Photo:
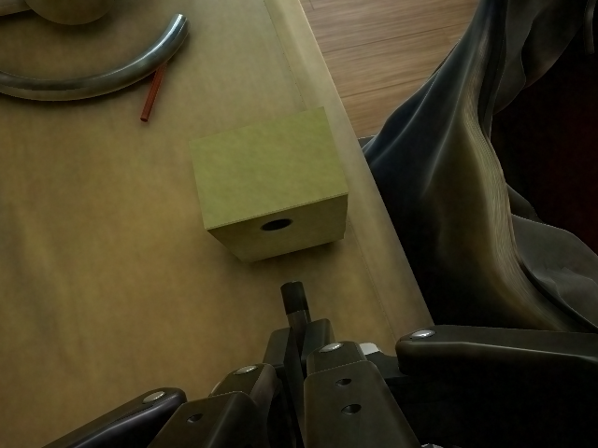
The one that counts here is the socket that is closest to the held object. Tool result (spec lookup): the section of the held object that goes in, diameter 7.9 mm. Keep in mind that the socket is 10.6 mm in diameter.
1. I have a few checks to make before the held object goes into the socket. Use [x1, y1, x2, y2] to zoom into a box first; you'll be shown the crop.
[190, 160, 400, 370]
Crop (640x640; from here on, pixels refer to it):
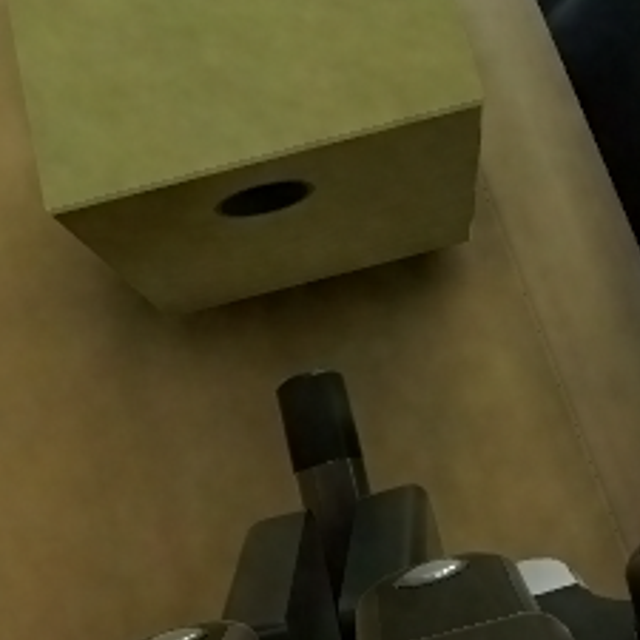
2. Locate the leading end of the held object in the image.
(307, 375)
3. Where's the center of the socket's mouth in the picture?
(264, 199)
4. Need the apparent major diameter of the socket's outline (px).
92
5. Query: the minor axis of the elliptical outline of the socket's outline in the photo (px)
27
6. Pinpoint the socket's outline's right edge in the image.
(309, 189)
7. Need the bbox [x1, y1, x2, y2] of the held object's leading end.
[272, 364, 341, 386]
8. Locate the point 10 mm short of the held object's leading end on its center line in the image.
(328, 463)
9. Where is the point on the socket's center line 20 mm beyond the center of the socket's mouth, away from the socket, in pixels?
(304, 365)
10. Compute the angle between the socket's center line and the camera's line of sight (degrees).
73
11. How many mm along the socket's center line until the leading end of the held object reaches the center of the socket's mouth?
21.1 mm
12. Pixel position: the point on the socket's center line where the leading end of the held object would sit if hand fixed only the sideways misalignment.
(306, 375)
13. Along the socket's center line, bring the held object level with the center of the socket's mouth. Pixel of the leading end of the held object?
(265, 200)
